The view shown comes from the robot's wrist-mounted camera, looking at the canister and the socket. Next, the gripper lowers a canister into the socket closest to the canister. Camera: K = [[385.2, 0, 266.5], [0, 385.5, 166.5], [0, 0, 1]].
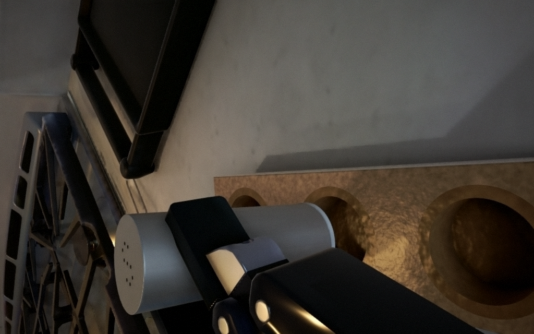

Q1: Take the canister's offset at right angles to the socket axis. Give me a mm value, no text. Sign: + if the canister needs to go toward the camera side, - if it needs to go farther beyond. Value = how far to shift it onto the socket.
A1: -4.6
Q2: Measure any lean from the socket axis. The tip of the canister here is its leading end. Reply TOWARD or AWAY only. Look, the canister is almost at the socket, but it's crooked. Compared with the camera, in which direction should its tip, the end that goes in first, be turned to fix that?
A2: AWAY
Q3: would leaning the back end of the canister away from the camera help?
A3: no
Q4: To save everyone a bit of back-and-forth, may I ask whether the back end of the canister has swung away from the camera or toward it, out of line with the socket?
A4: Away
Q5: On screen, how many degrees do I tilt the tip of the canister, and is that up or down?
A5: 6°, up
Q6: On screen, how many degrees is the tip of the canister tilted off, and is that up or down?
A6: 6°, down
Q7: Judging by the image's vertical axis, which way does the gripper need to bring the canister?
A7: Down
